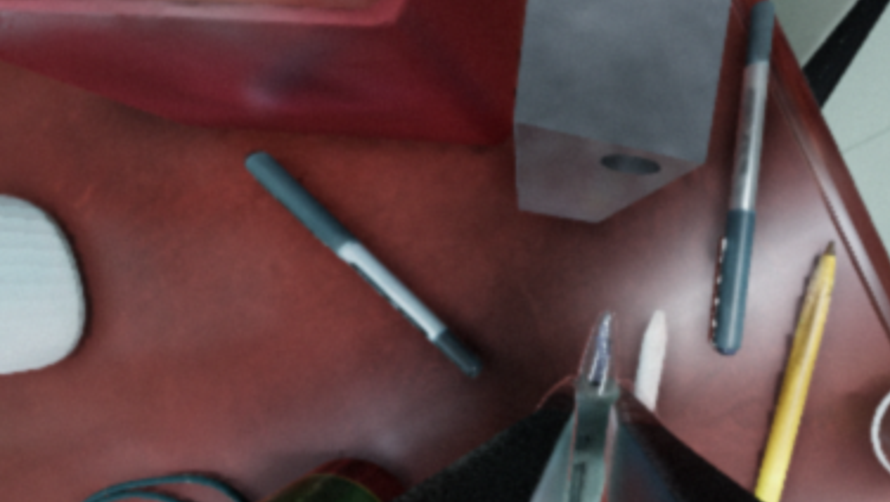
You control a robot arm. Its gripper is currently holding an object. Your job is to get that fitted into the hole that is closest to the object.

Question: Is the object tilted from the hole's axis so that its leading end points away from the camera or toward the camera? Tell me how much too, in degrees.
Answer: toward, 16 degrees
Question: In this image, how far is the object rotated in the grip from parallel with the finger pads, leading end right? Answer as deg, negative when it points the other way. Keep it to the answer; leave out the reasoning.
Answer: 1
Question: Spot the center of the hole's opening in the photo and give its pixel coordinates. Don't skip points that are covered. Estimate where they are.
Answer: [630, 165]
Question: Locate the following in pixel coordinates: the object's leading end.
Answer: [607, 311]
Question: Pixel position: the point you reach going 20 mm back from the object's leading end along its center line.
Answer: [594, 394]
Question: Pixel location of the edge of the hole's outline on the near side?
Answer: [631, 155]
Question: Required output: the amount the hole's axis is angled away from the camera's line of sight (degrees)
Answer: 74 degrees
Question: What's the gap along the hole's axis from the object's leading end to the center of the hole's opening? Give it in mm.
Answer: 29.2 mm
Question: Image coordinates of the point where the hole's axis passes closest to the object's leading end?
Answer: [609, 311]
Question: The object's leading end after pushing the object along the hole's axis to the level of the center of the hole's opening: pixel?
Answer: [628, 165]
